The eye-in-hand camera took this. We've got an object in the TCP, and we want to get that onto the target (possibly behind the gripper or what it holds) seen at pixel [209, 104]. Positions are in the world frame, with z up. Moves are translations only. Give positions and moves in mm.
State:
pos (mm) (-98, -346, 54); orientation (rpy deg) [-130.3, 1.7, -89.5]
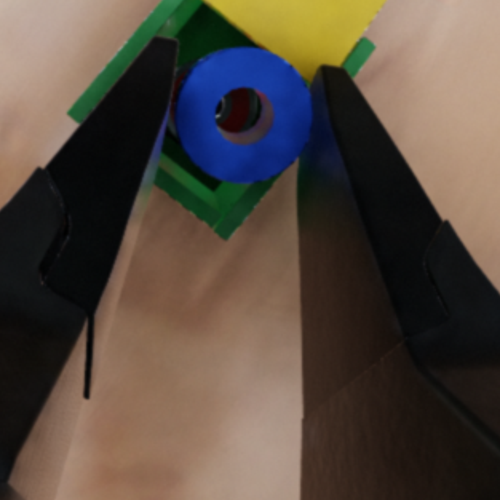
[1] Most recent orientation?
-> [-130.3, 1.7, -89.5]
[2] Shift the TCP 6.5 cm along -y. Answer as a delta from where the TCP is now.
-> (0, -65, 0)
